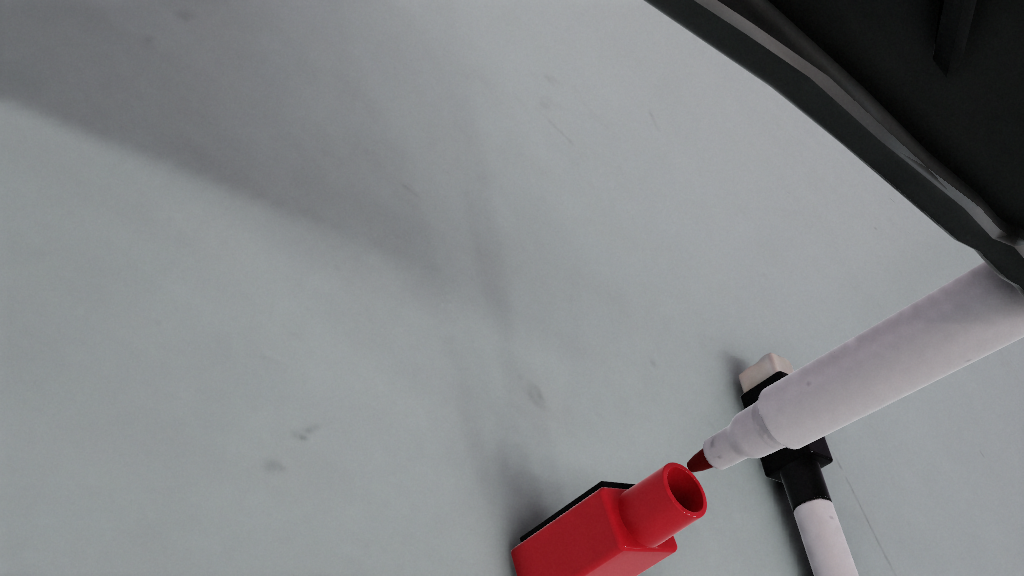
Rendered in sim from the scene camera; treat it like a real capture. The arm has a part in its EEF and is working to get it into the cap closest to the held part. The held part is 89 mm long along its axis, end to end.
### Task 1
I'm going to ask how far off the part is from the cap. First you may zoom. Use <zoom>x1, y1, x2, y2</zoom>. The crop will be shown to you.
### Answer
<zoom>590, 350, 810, 570</zoom>
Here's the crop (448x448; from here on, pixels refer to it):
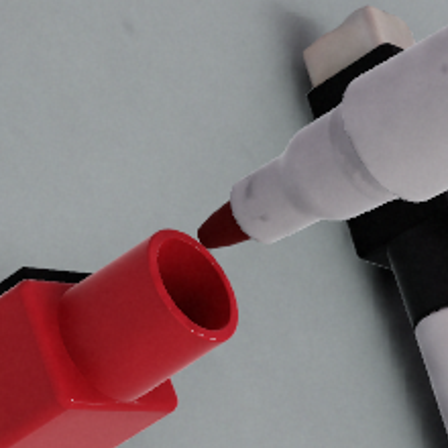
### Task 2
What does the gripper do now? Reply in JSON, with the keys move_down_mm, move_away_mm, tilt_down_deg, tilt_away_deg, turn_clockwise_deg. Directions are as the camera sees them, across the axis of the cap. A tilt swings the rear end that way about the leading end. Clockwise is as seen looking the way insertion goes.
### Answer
{"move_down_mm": 2.2, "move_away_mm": 0.3, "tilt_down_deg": -4, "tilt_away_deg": 8, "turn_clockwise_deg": 0}
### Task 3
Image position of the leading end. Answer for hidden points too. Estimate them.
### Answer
[204, 238]
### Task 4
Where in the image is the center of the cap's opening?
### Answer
[194, 283]
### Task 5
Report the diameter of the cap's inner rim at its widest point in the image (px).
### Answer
104
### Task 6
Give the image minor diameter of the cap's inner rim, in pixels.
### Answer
53
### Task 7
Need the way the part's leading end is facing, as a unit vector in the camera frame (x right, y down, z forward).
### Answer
[-0.56, 0.50, 0.67]
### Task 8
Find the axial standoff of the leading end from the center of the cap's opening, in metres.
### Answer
0.003
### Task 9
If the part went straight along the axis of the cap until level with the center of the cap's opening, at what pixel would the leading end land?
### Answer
[174, 258]
